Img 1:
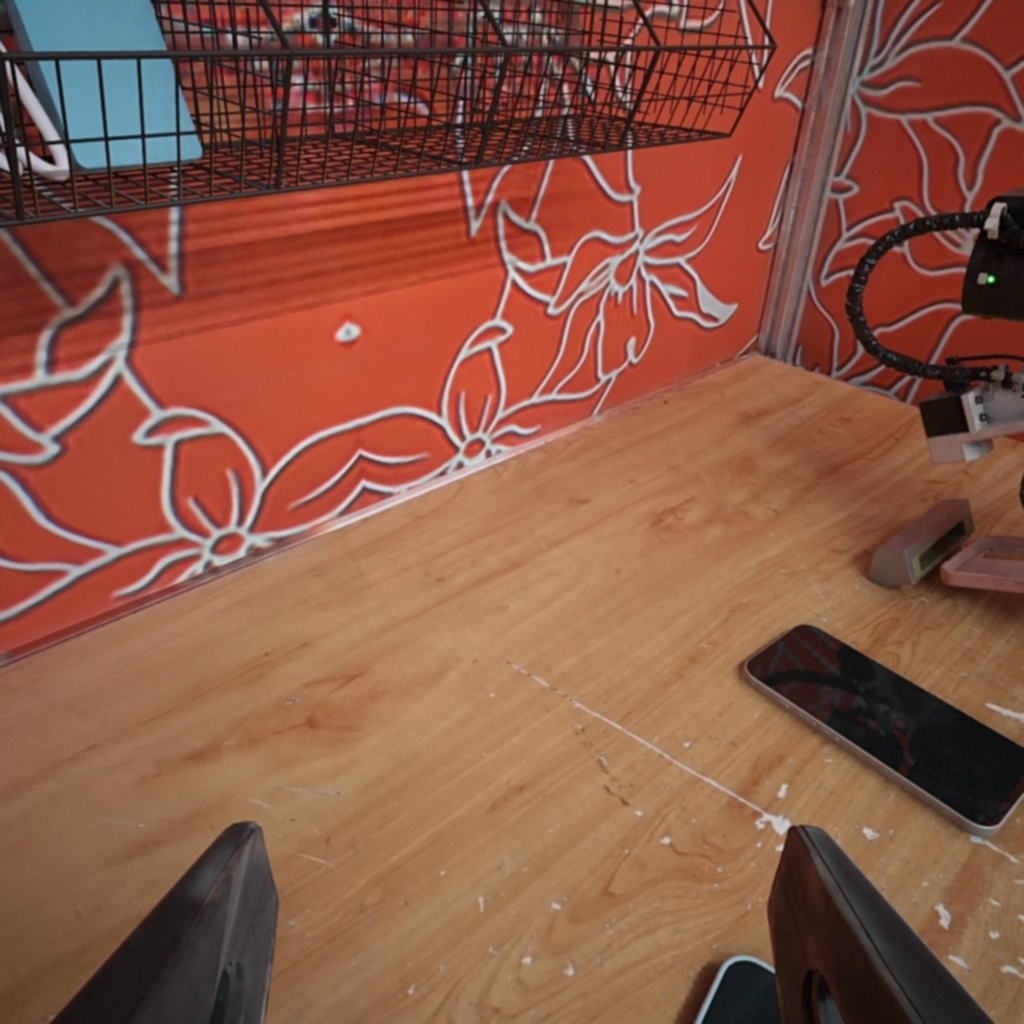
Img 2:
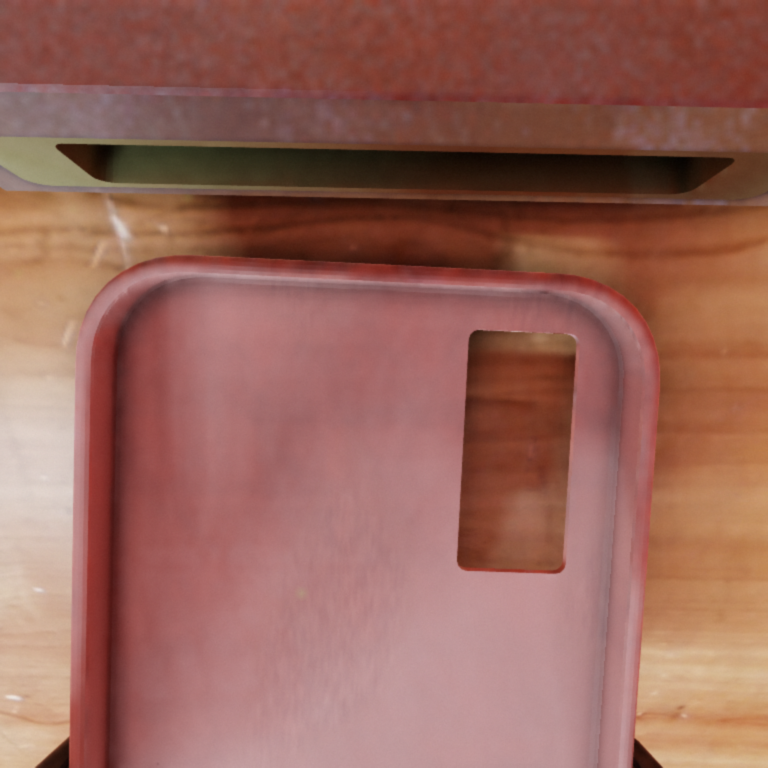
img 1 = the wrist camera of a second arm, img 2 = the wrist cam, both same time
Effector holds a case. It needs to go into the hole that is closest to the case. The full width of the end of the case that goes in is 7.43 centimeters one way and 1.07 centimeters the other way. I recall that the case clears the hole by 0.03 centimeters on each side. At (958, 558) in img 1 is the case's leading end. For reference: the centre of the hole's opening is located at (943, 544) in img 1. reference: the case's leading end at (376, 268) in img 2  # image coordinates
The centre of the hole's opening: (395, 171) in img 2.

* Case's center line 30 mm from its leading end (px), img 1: (1004, 561)
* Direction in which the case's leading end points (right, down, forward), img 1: [-0.61, -0.04, 0.79]
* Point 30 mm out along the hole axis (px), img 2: (391, 425)
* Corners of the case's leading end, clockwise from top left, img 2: (132, 250), (615, 274), (585, 283), (162, 262)
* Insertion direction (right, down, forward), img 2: [0.02, -1.00, 0.03]
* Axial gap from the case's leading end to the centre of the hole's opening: 9 mm
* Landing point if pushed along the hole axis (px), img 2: (377, 199)
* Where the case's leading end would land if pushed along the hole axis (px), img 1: (944, 558)
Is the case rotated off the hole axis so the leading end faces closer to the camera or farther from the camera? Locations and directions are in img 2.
Closer
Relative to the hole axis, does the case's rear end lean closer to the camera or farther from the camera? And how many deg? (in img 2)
Farther, 5°
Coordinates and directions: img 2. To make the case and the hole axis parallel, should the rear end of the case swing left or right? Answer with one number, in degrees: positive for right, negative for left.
2
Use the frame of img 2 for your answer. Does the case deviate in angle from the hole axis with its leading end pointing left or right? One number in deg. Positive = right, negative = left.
2
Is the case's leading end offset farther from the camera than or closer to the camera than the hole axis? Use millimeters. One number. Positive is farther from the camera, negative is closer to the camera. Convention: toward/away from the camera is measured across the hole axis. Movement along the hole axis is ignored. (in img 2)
10
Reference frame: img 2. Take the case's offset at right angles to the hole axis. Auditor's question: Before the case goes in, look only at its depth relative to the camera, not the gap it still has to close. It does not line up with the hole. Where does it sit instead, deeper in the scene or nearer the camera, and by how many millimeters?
Deeper in the scene, 10 mm
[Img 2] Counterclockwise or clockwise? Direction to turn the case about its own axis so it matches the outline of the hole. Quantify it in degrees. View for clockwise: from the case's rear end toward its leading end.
Counterclockwise, 1°
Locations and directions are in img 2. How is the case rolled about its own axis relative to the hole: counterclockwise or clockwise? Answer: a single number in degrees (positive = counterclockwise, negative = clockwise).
-1
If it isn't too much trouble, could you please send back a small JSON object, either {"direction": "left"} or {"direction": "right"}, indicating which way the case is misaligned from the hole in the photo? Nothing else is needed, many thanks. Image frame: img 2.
{"direction": "left"}
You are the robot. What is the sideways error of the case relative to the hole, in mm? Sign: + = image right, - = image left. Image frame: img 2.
-2 mm
